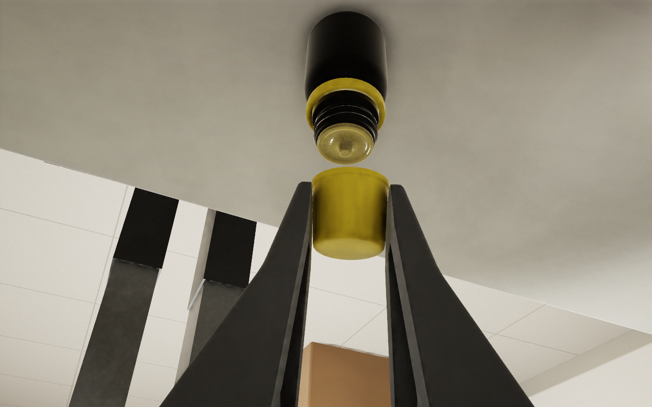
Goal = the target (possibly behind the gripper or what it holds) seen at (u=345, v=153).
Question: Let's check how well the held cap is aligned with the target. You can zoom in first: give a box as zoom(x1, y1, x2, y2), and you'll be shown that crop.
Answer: zoom(260, 110, 410, 260)
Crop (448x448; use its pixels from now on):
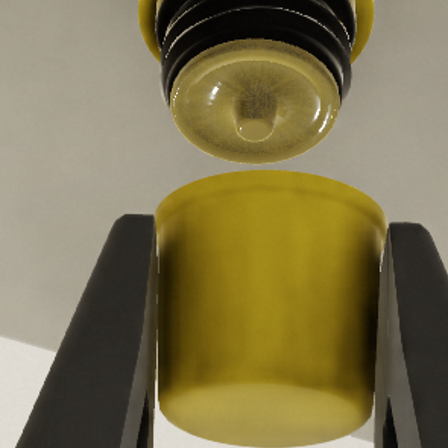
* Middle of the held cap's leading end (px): (270, 224)
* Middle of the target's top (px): (254, 131)
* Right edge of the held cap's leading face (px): (387, 226)
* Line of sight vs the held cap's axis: 64°
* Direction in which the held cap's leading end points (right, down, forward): [0.04, -0.91, 0.41]
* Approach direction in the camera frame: [0.03, -0.78, 0.62]
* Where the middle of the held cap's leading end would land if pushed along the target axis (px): (270, 190)

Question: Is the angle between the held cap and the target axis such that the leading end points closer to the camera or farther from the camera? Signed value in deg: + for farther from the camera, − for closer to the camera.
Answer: -14

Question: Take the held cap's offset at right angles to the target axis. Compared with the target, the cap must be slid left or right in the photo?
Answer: Left

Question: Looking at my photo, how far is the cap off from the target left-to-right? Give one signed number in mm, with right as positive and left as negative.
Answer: +1.5 mm

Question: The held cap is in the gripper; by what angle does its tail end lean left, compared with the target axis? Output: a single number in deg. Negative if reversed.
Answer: 1

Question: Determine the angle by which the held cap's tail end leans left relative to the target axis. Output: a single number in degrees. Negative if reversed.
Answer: 1

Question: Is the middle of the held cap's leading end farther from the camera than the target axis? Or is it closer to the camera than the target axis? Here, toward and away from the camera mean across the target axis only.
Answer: Farther

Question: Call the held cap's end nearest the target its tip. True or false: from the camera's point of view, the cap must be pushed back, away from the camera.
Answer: False
